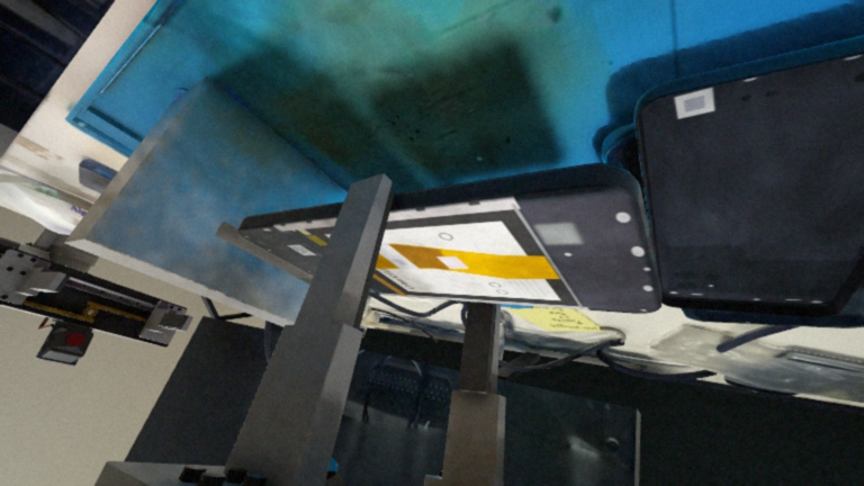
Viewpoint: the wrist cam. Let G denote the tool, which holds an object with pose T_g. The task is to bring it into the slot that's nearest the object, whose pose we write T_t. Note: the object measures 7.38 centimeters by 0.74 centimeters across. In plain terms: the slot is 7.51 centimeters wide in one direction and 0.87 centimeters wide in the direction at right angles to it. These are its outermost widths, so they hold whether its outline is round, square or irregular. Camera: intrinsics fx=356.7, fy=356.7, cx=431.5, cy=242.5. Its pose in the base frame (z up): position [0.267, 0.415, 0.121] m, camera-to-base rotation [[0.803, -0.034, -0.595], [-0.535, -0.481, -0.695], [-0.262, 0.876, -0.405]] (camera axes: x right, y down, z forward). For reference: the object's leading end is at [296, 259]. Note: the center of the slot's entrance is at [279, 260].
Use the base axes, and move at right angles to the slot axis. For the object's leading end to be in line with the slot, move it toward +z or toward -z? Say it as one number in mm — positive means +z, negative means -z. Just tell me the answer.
-2
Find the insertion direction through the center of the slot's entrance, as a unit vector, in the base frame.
[-1.00, 0.00, 0.00]
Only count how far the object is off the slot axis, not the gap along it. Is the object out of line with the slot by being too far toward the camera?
Yes
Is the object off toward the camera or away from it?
toward
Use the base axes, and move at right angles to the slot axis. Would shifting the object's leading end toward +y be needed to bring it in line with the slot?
no
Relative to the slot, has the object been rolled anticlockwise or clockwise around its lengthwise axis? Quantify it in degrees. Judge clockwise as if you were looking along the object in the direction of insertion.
0.2 degrees clockwise
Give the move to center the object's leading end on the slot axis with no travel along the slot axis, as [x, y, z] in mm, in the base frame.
[0.0, -4.2, -1.8]
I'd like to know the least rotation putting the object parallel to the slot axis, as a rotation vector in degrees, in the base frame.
[0, 0, 0]
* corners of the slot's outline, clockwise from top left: [222, 220], [329, 279], [324, 291], [214, 235]
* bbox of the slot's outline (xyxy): [214, 220, 329, 291]
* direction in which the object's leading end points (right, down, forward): [-0.81, 0.03, 0.59]
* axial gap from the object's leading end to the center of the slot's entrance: 25 mm
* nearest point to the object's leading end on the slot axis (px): [304, 260]
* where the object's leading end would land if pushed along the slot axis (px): [272, 259]
